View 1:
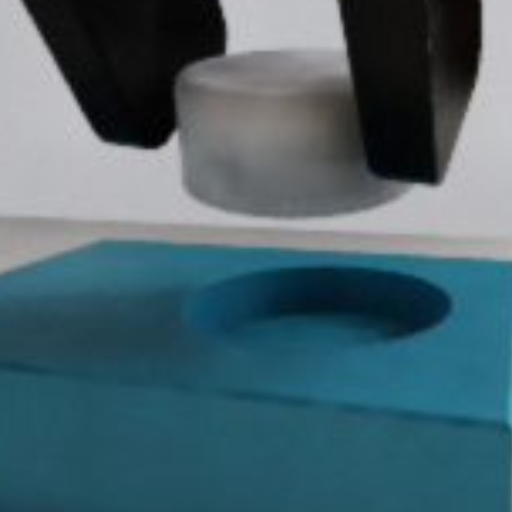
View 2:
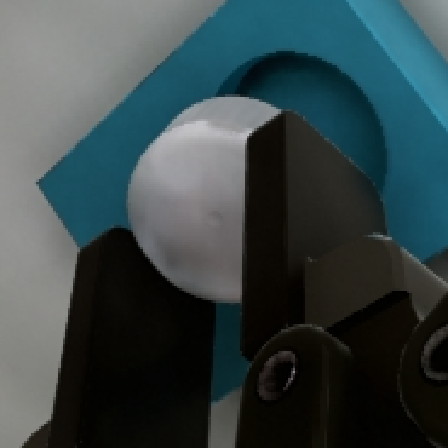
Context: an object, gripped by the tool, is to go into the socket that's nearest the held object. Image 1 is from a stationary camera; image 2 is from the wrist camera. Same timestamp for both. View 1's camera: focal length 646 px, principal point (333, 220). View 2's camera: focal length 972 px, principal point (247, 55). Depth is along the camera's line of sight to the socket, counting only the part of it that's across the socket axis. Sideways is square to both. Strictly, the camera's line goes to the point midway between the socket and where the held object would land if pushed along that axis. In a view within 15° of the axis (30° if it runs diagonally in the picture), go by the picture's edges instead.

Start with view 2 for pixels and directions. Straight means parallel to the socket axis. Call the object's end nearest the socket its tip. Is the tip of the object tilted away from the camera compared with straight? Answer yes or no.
yes

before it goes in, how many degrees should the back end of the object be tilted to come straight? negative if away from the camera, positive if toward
-6°

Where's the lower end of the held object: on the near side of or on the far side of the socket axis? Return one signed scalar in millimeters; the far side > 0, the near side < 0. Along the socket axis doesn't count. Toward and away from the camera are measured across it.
1.6

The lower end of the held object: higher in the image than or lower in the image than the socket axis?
lower

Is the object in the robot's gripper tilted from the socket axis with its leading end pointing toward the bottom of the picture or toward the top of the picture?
up

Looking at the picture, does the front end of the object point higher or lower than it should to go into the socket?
higher
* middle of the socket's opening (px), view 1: (317, 299)
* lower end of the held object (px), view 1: (300, 171)
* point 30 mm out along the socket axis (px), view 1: (312, 50)
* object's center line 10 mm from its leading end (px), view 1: (297, 88)
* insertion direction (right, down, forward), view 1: [0.01, 0.98, 0.18]
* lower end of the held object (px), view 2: (240, 183)
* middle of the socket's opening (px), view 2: (291, 150)
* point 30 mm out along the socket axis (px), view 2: (197, 201)
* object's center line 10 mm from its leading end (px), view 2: (219, 212)
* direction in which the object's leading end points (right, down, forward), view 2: [0.28, -0.28, 0.92]
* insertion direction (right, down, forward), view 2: [0.48, -0.15, 0.87]
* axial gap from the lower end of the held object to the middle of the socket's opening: 15.9 mm
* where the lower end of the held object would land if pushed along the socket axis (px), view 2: (286, 158)
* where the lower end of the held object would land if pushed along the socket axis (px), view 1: (303, 299)
